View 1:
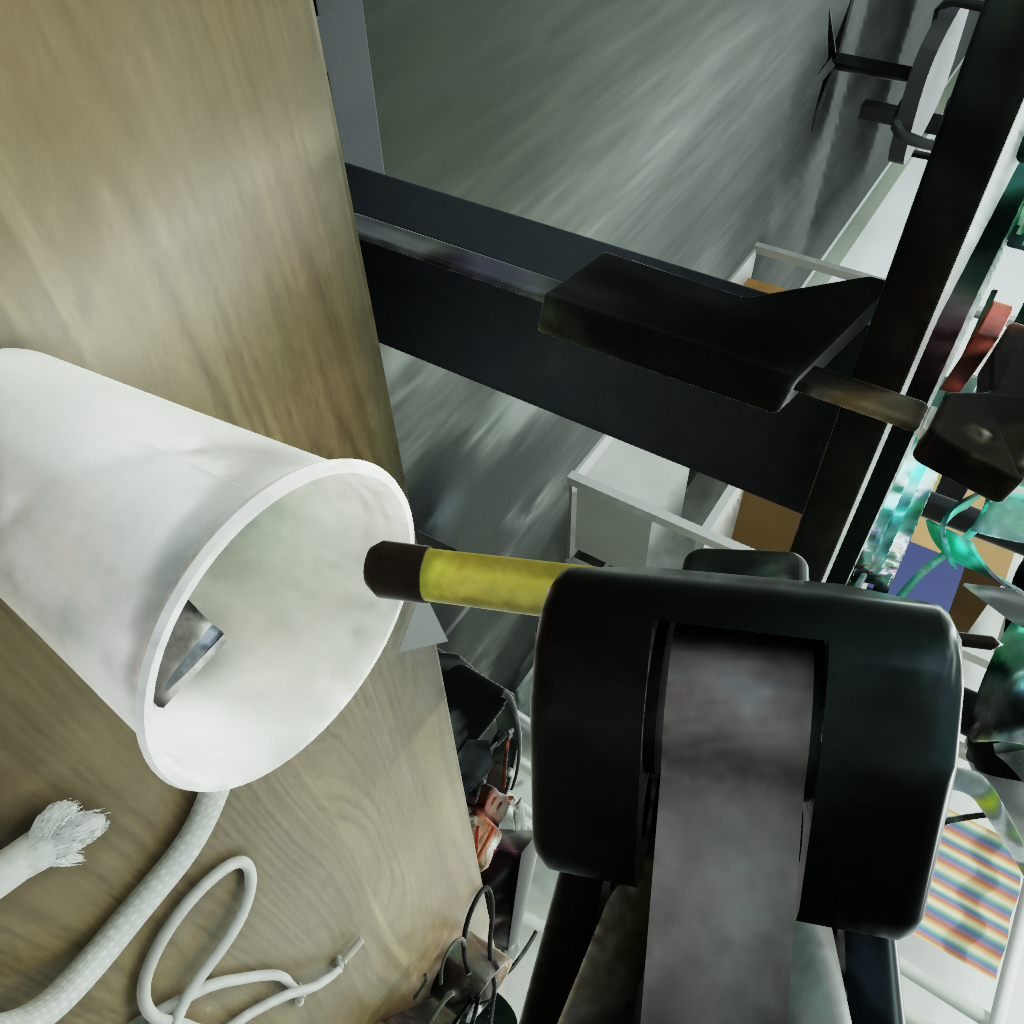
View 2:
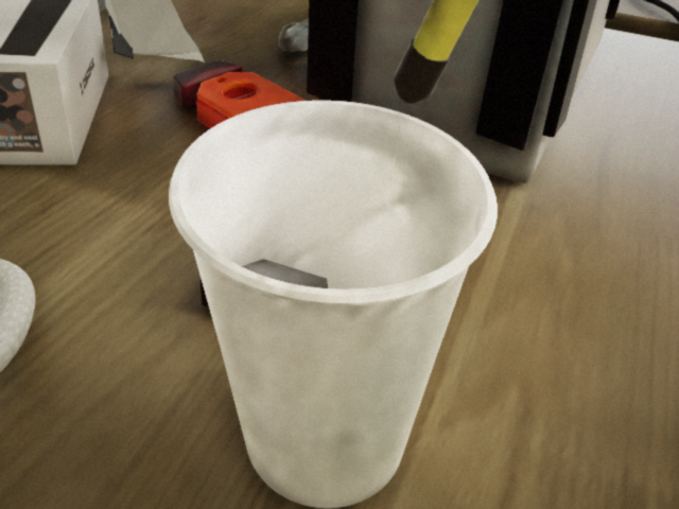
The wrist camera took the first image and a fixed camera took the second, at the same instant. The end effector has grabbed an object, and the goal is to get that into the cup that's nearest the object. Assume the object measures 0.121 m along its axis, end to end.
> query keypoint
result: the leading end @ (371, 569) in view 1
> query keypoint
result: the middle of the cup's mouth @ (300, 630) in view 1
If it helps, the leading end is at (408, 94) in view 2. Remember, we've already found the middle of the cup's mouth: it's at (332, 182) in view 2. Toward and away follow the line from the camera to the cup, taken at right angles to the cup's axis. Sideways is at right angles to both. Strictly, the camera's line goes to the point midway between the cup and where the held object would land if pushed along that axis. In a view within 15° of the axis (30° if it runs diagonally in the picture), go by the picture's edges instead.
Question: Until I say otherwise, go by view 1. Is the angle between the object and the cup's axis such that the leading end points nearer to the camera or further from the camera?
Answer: Nearer
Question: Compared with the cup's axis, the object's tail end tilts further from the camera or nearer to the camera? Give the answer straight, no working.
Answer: Further
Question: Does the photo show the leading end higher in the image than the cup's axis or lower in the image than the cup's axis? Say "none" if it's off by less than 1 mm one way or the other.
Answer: Higher
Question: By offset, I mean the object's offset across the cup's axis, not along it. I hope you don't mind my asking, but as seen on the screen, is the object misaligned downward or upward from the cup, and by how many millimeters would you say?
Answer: Upward, 20 mm
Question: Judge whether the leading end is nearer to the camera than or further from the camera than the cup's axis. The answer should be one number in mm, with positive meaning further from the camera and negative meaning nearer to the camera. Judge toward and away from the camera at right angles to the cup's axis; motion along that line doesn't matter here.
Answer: -18
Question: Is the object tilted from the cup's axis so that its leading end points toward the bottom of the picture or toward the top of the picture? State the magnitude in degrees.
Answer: Down, 18°
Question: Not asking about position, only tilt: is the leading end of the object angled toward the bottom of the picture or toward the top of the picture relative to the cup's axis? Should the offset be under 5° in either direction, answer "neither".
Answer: Down
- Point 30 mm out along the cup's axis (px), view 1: (399, 690)
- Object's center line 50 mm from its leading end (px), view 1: (600, 603)
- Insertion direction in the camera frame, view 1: [-0.84, -0.39, 0.37]
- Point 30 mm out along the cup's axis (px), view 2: (337, 75)
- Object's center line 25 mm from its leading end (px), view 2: (450, 9)
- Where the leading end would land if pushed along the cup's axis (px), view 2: (401, 151)
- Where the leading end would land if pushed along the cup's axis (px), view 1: (309, 536)
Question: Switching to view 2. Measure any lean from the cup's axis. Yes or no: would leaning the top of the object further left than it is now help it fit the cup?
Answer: yes
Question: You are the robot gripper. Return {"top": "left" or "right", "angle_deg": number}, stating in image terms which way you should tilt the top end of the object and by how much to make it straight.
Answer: {"top": "left", "angle_deg": 18}
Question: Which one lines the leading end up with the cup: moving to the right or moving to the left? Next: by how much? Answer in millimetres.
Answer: Left, 18 mm
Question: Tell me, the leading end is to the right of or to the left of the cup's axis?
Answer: Right
